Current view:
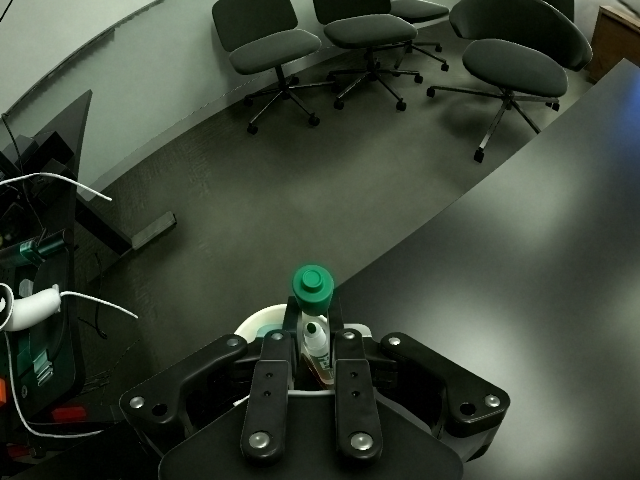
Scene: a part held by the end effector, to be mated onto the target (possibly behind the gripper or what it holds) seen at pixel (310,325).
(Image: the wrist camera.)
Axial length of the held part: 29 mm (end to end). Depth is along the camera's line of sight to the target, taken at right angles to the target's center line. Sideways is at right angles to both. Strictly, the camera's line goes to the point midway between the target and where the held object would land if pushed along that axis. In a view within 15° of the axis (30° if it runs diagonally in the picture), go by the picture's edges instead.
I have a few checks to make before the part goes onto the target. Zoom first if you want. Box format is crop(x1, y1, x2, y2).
crop(260, 260, 360, 360)
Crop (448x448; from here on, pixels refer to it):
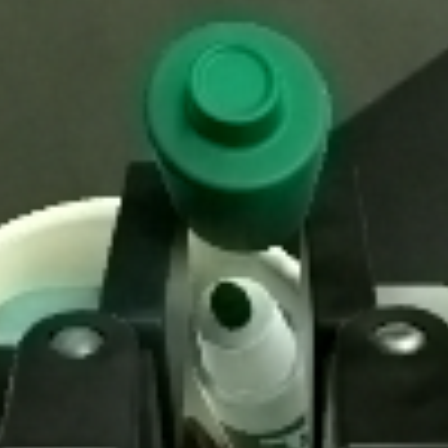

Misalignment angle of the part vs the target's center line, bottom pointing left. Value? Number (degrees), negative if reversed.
9

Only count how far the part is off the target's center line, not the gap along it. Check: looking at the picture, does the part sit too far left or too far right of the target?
Too far right

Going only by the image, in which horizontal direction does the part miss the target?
Rightward
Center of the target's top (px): (225, 292)
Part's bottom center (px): (241, 187)
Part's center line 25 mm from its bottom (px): (234, 89)
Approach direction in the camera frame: [0.18, 0.54, 0.83]
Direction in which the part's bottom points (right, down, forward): [0.01, 0.56, 0.83]
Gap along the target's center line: 27.3 mm
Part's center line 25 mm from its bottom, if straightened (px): (190, 95)
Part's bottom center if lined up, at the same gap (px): (175, 223)
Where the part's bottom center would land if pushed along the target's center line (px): (281, 260)
